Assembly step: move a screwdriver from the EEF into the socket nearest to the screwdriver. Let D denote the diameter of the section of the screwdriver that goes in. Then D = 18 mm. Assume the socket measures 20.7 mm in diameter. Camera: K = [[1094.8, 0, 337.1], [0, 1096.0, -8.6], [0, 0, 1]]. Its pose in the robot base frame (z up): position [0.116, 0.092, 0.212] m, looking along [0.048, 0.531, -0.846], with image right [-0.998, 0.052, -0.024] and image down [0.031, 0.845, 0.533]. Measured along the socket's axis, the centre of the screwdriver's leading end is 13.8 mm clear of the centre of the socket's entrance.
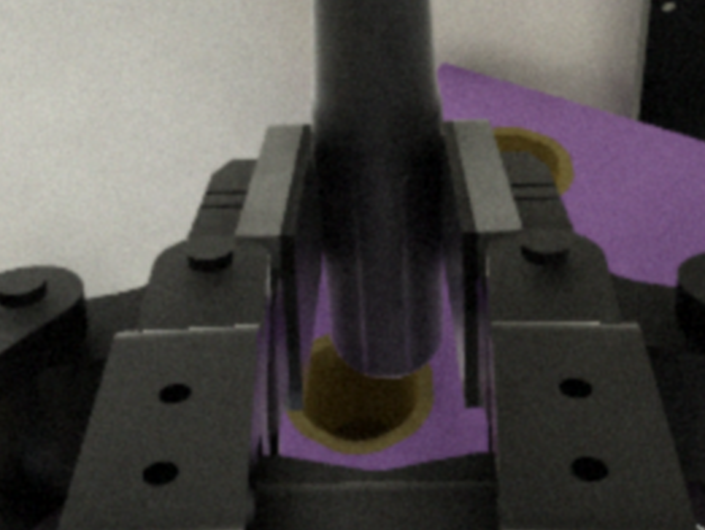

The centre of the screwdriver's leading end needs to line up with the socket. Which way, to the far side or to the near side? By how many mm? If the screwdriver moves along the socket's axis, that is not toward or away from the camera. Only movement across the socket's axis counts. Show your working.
Leading end at (387, 342), socket at (358, 386)
Gap along the axis ≈ 13.8 mm
Pushed straight in, it lands at (390, 398)
Its miss has a component of 13.7 px to the near side
Scale that way ≈ 5.06 px/mm
Offset = 13.7 / 5.06 = 2.7 mm
So: 2.7 mm to the far side
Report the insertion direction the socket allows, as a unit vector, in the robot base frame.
[0.00, 1.00, 0.00]
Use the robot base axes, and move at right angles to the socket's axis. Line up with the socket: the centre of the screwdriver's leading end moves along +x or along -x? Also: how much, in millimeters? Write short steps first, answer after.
Move right ≈ -5.1 mm, along [-1.00, 0.00, -0.04]
Move to the far side ≈ 2.7 mm, along [0.04, 0.00, -1.00]
x: -5.1 × -1.0 + 2.7 × 0.04 = 5.2 mm
So: 5.2 mm +x
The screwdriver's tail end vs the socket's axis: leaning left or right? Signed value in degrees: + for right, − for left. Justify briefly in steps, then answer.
Leading end at (387, 342)
50 mm back along its center line: (375, 89)
If it were straight, that would be at (377, 90)
The difference has a component of 2.0 px left
At about 7.43 px/mm, that's 2.0 / 7.43 = 0.3 mm
Its tail end leans asin(0.3 / 50) = 0° that way
So: 0
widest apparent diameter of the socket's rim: 122 px
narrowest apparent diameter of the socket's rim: 103 px
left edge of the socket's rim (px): (296, 389)
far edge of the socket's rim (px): (356, 336)
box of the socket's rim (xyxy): [297, 336, 418, 440]
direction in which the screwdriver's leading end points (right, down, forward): [0.06, 0.85, 0.53]
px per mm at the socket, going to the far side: 5.0
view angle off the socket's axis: 38°
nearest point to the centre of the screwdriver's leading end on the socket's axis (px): (355, 330)
